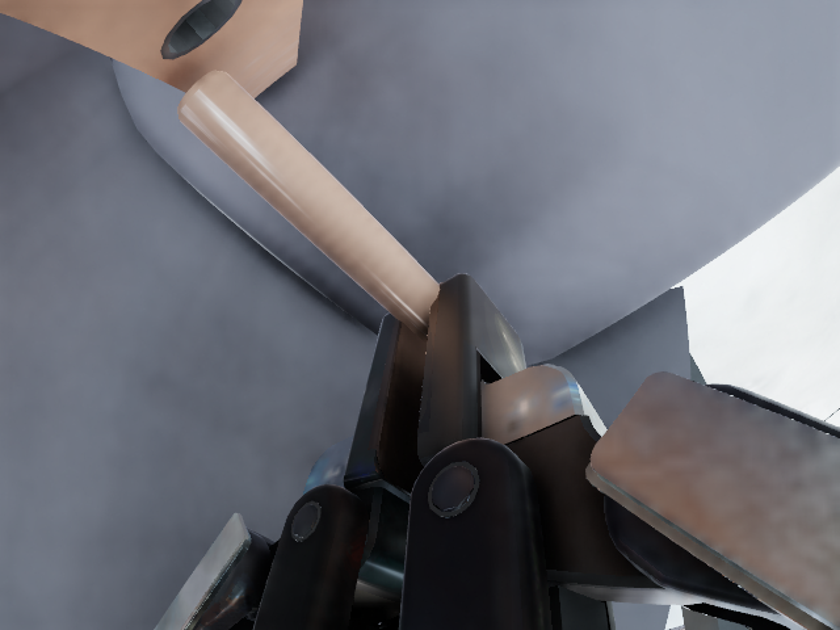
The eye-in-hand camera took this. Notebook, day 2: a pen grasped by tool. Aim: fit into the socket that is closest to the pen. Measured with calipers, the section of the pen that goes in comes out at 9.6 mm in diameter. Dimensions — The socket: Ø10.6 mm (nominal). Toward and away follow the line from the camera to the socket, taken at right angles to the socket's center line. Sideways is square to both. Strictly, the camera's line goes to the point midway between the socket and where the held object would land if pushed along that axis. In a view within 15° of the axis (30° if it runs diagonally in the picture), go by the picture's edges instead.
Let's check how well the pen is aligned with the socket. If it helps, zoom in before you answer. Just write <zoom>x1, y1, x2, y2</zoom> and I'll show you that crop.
<zoom>0, 0, 360, 360</zoom>
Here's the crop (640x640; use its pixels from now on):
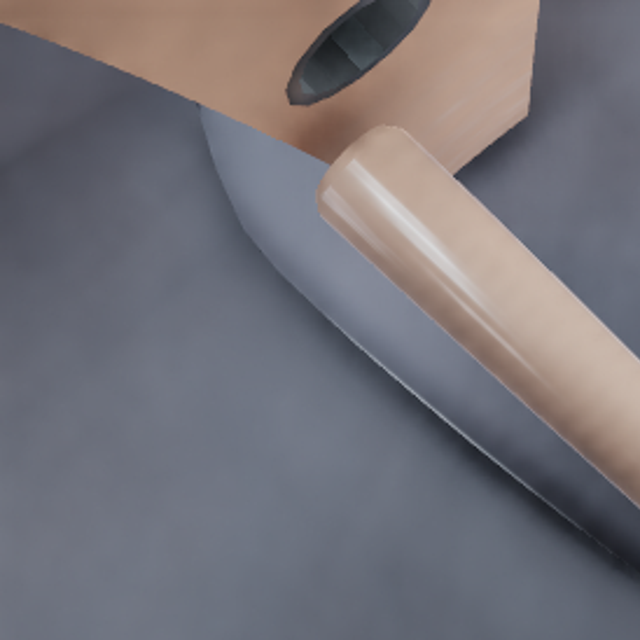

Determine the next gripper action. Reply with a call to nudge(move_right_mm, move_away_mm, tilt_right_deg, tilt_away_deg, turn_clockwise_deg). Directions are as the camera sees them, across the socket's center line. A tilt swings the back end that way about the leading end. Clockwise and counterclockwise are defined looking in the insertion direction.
nudge(6.3, -7.6, -5, -1, 0)

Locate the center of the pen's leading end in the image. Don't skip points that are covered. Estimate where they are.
x=350, y=162

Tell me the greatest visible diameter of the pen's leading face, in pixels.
119 px

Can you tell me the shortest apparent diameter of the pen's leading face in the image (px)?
27 px

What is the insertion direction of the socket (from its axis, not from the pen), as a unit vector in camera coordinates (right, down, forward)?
[-0.56, -0.65, -0.51]

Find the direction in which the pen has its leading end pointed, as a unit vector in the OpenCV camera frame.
[-0.62, -0.58, -0.53]

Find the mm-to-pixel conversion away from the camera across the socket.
4.8

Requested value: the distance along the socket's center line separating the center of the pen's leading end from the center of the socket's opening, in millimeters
4.8 mm

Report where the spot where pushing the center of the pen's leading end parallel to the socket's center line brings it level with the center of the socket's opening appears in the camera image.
x=316, y=123

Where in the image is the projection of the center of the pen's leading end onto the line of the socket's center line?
x=398, y=86
